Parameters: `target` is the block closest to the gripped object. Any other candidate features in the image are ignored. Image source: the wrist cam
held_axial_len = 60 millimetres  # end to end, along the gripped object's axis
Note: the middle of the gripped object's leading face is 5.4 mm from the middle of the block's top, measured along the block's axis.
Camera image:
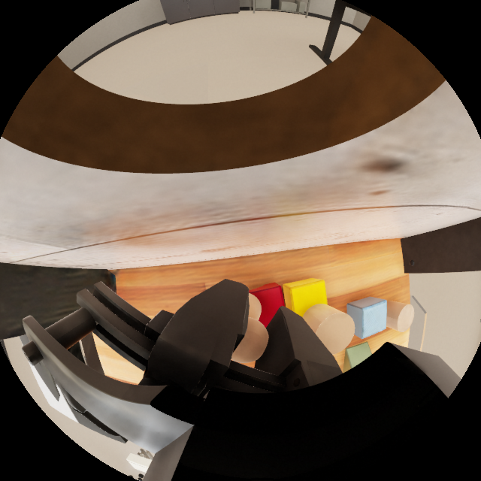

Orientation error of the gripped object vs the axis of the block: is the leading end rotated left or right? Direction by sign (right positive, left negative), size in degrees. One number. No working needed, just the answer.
-1.7
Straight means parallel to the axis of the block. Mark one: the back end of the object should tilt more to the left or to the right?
left
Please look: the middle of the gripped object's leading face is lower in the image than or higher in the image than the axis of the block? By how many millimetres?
higher, 5 mm
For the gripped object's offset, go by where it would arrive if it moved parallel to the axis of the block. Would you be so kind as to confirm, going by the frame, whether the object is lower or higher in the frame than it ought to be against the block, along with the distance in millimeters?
Higher, 5 mm
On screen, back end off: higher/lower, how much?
Lower, 1.5°
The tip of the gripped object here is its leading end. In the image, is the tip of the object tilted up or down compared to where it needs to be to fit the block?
up
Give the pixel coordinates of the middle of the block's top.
[243, 313]
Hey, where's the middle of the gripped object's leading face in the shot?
[243, 309]
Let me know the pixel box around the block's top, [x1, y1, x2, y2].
[199, 285, 288, 338]
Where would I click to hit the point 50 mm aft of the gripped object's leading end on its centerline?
[244, 339]
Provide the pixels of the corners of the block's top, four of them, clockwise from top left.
[199, 300], [281, 285], [288, 323], [208, 338]
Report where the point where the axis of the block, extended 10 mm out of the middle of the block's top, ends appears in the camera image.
[243, 317]
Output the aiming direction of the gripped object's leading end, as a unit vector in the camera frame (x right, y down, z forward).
[0.01, 0.12, 0.99]
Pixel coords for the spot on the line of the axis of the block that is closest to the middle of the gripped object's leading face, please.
[243, 315]
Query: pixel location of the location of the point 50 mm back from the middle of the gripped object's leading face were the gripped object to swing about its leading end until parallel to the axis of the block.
[240, 336]
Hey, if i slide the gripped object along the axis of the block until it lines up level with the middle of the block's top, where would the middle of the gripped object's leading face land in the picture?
[243, 307]
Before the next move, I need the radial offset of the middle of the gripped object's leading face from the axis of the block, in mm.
5 mm
